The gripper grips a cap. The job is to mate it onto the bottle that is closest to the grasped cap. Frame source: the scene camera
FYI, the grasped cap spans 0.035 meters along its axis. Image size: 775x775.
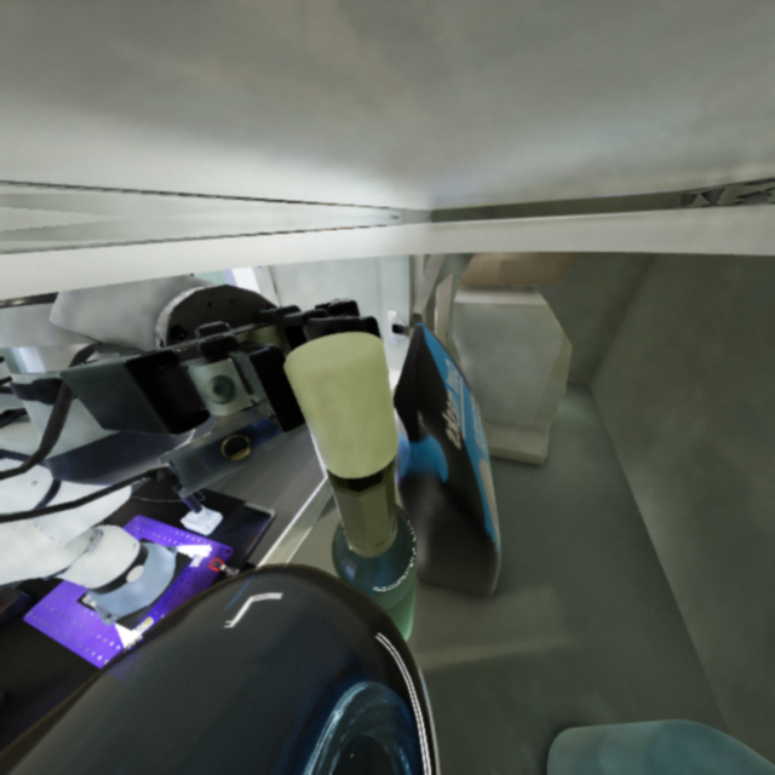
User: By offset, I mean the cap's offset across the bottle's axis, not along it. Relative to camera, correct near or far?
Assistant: Near

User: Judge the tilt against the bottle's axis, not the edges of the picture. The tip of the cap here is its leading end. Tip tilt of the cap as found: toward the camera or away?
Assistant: As found, the tip is tilted 3° toward the camera.

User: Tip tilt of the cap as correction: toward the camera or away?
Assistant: As correction, the tip should be tilted 3° away from the camera.

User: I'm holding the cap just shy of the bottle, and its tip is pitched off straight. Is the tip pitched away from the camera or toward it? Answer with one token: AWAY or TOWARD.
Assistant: TOWARD

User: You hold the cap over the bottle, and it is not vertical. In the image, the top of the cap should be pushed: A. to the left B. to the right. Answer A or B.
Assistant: B

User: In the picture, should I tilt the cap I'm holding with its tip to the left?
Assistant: Yes

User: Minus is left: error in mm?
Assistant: 1 mm

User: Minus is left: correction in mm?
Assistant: -1 mm
